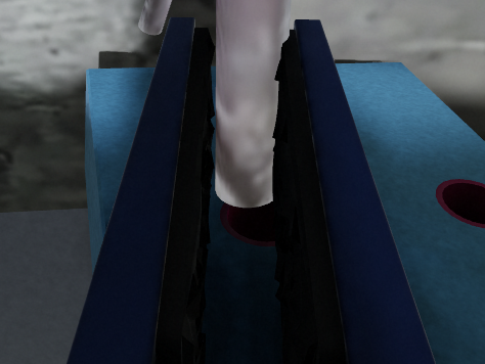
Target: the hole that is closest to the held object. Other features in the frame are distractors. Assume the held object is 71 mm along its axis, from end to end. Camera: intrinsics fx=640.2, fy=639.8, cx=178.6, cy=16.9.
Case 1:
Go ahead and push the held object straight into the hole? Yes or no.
No. Swing the held object's rear end 5° right, pivoting on its leading end. Shift the held object 0.30 cm right. Then push it straight in.
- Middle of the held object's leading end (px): (247, 188)
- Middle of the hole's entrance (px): (262, 218)
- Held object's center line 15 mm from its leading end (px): (250, 106)
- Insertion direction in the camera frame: [-0.07, 0.92, 0.39]
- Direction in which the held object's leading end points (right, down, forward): [0.02, 0.91, 0.40]
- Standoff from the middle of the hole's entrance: 0.54 cm
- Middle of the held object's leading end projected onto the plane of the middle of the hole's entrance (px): (244, 215)
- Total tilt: 5°
